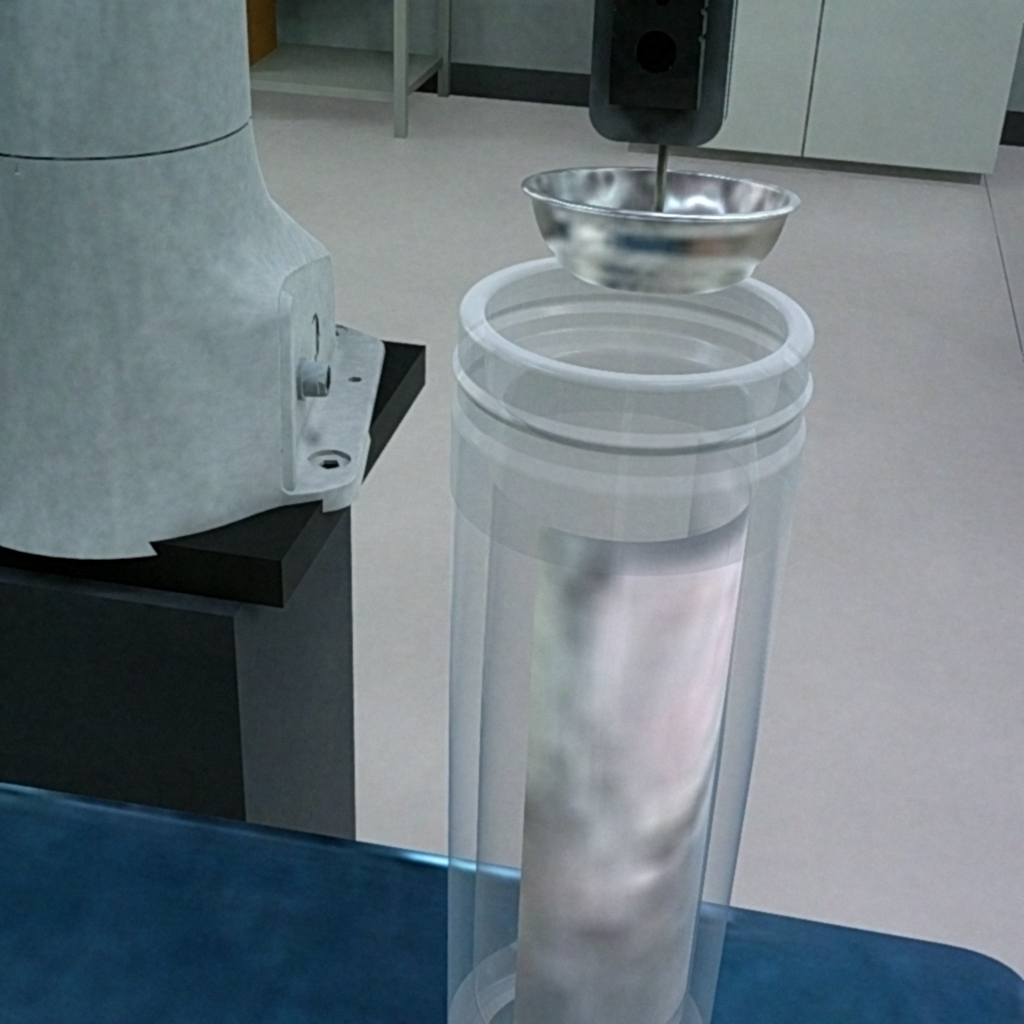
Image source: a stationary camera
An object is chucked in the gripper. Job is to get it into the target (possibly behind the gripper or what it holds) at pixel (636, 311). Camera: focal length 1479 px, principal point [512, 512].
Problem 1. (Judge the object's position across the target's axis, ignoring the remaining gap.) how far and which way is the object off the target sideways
2.4 mm right
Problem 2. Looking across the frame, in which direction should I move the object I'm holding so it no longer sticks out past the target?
To the left.
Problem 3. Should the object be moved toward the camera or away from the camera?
toward the camera
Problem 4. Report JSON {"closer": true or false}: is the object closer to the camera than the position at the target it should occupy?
{"closer": false}
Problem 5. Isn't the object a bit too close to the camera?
No
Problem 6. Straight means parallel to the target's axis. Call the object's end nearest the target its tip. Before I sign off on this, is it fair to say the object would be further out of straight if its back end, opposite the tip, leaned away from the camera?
Yes
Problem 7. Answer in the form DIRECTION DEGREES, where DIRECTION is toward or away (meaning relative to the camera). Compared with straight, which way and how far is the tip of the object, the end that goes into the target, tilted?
toward 7.3
